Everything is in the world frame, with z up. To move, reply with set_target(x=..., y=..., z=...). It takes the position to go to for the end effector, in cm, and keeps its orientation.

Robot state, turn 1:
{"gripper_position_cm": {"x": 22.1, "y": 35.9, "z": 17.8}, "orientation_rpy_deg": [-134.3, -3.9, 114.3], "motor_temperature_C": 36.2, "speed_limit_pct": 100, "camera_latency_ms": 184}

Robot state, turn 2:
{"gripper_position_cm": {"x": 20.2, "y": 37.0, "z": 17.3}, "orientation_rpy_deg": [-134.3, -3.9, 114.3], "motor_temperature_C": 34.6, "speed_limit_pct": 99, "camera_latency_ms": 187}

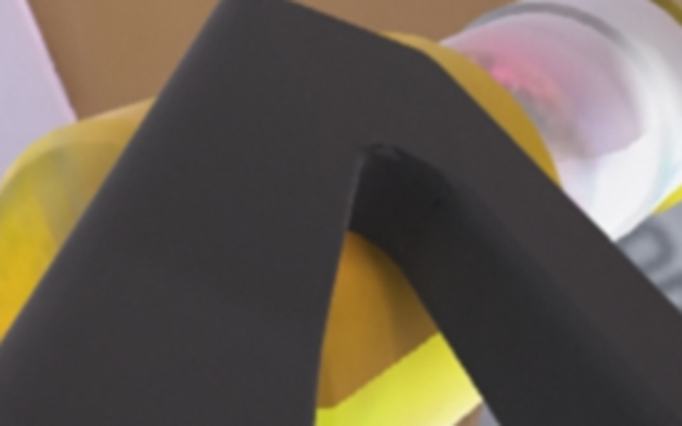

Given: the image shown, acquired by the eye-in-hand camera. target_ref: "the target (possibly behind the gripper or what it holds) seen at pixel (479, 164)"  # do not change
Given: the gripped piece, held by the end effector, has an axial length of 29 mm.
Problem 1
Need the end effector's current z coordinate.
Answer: 17.3 cm
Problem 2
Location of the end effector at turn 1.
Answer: {"x": 22.1, "y": 35.9, "z": 17.8}
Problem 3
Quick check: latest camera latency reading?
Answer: 187 ms
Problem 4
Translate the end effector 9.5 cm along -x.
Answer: set_target(x=10.7, y=37.0, z=17.3)
